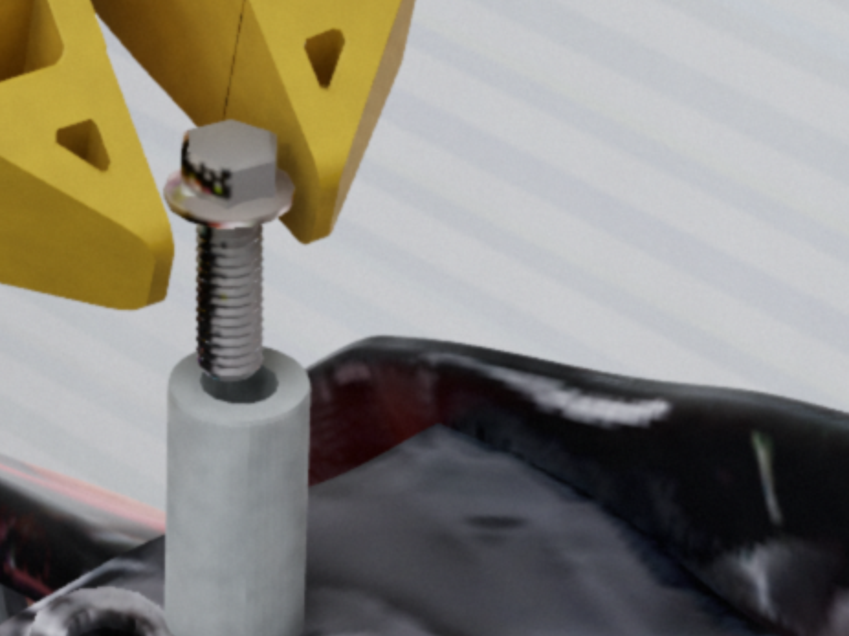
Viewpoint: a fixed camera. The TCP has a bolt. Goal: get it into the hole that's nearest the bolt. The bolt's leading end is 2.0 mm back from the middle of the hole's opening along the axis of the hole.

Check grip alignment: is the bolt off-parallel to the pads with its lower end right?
no
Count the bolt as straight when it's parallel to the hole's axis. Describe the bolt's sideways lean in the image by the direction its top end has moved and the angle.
Left, 2°
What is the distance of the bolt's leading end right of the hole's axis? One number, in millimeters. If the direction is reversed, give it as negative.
-1.0
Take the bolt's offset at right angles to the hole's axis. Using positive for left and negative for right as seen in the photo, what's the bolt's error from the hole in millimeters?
+1.0 mm
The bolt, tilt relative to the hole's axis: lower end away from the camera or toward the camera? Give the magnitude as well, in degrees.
toward, 2°
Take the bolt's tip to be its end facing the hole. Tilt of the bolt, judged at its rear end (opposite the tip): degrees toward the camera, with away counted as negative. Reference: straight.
-2°
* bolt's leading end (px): [230, 368]
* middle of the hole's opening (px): [239, 382]
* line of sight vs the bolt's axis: 59°
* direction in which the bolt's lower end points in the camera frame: [0.00, 0.88, 0.48]
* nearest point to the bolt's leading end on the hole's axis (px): [239, 366]
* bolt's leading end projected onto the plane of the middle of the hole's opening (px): [229, 383]
